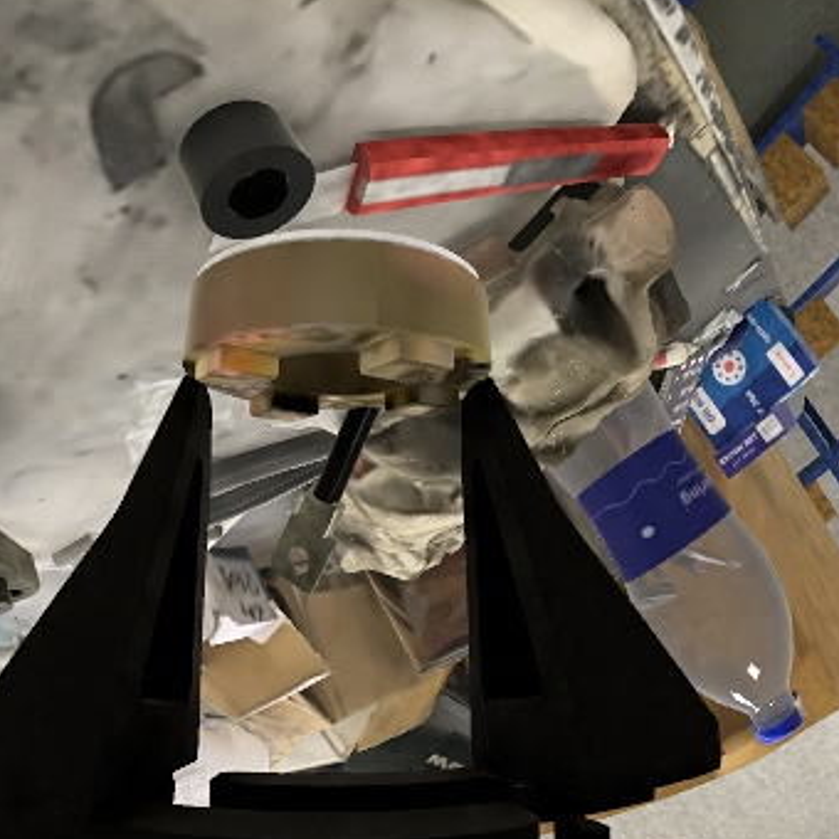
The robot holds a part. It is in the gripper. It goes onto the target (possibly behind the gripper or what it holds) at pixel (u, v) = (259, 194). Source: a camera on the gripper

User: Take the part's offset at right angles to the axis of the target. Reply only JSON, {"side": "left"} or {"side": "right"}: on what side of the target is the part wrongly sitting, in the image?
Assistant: {"side": "right"}
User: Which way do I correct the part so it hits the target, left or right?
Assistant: left
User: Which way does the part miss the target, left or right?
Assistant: right
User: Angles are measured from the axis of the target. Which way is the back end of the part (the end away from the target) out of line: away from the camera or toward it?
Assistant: Away from the camera
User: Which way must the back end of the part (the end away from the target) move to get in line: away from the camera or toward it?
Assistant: Toward it
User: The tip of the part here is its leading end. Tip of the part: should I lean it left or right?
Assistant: Left.
